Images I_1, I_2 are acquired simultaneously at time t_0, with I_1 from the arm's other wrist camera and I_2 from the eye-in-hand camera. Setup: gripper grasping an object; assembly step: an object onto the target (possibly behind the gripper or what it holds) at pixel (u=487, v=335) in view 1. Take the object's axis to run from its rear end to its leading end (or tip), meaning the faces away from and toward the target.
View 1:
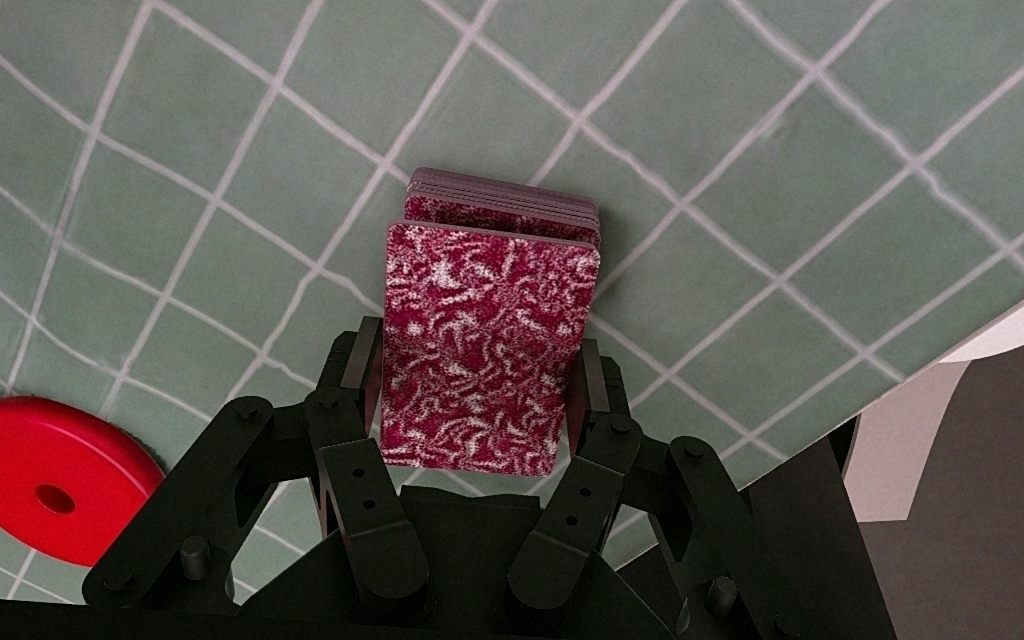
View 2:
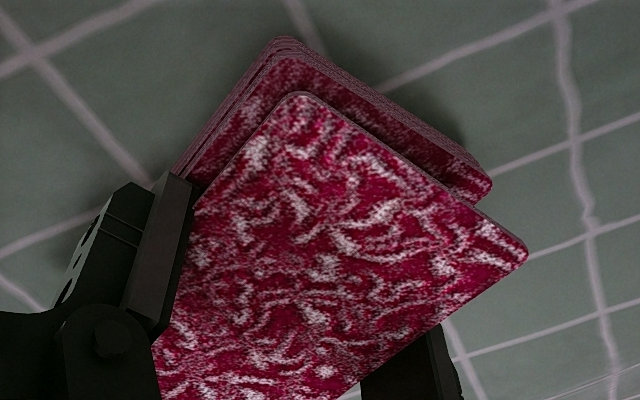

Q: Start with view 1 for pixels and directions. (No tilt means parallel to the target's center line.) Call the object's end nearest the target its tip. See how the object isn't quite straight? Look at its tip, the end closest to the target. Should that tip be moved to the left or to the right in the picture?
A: Right
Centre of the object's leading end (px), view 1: (478, 358)
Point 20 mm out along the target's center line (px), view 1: (474, 371)
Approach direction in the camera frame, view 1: [0.15, -0.53, 0.84]
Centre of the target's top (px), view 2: (275, 257)
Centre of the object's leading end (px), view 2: (281, 304)
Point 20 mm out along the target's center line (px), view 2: (284, 329)
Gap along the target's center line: 13 mm
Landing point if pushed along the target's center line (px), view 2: (275, 258)
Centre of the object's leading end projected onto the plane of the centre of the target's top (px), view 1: (486, 334)
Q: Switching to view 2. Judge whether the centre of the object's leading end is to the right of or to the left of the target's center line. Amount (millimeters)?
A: 0 mm
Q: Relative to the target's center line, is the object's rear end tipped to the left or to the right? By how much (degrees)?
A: 7° left
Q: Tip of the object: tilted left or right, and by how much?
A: Right by 7°
